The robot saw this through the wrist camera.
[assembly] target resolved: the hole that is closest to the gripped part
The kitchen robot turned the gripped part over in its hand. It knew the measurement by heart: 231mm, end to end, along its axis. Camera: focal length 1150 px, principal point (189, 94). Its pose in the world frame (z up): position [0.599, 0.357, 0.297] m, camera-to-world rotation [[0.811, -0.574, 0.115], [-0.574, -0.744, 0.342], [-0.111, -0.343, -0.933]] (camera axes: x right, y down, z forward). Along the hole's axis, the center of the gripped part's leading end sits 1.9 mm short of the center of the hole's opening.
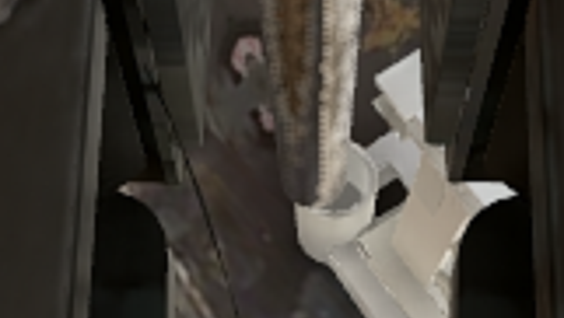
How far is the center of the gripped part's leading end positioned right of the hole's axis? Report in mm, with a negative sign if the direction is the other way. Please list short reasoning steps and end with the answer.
Lower end at (313, 176), hole at (335, 178)
Gap along the axis ≈ 1.9 mm
Pushed straight in, it lands at (313, 178)
Its miss has a component of 22.0 px left
Scale that way ≈ 4.19 px/mm
Offset = 22.0 / 4.19 = 5.3 mm
So: -5.3
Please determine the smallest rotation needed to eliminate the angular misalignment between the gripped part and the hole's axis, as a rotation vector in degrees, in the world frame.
[-1, 1, 0]
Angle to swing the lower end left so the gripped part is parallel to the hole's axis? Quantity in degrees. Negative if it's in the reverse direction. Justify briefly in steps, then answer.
Lower end at (313, 176)
50 mm back along its center line: (312, 113)
If it were straight, that would be at (310, 107)
The difference has a component of 1.7 px right
At about 5.07 px/mm, that's 1.7 / 5.07 = 0.3 mm
Its upper end leans asin(0.3 / 50) = 0° that way
So: 0
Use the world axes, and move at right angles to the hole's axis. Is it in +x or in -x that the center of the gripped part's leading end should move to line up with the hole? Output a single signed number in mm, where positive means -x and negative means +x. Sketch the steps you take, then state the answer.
Move right ≈ 5.2 mm, along [0.79, -0.61, 0.00]
Move away from the camera ≈ 0.0 mm, along [0.61, 0.79, 0.00]
x: 5.2 × 0.79 + 0.0 × 0.61 = 4.1 mm
So: -4.1
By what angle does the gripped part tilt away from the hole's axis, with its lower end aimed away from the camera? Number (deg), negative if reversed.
+1
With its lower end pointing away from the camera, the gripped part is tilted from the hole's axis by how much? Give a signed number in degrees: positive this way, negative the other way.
+1
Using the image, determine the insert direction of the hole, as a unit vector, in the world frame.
[0.00, 0.00, -1.00]
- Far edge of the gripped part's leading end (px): (313, 145)
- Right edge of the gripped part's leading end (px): (346, 176)
